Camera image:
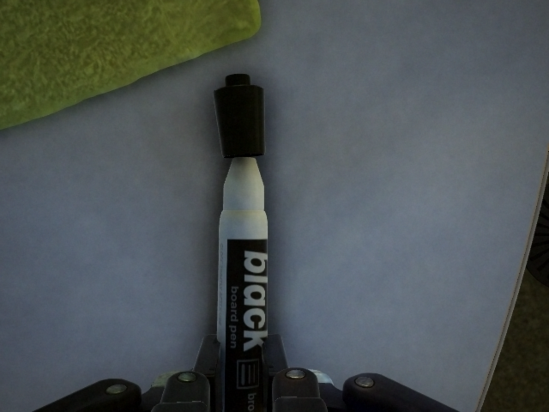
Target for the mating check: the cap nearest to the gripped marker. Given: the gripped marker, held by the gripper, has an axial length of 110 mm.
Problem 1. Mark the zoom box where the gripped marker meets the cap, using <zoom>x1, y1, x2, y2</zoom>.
<zoom>170, 130, 320, 280</zoom>
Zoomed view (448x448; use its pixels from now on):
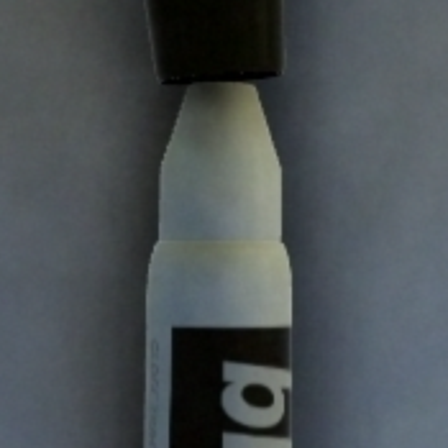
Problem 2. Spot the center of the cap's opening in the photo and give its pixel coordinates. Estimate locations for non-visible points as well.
x=221, y=76
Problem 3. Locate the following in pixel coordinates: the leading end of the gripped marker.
x=221, y=86
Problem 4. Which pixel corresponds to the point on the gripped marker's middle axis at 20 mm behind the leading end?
x=220, y=253
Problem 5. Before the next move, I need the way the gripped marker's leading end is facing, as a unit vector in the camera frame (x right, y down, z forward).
[0.01, -1.00, 0.04]
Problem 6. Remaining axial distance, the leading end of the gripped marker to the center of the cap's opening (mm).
1 mm
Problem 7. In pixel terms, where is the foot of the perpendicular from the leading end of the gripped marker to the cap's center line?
x=221, y=85
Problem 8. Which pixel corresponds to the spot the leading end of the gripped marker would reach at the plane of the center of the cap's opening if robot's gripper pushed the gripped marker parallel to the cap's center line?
x=221, y=77
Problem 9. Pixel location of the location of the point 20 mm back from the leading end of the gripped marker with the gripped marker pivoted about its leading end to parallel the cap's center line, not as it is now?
x=235, y=252
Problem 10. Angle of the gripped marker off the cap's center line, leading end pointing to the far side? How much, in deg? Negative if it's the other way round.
3.7
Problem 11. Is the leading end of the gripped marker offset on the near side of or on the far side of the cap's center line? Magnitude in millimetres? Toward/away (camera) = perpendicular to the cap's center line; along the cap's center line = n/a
Can't tell exactly from this view: somewhere between 10 mm to the near side and 5 mm to the far side. I'd look again from closer, or from another side.
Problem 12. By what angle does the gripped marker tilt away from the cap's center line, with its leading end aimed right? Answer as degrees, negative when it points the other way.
5.4
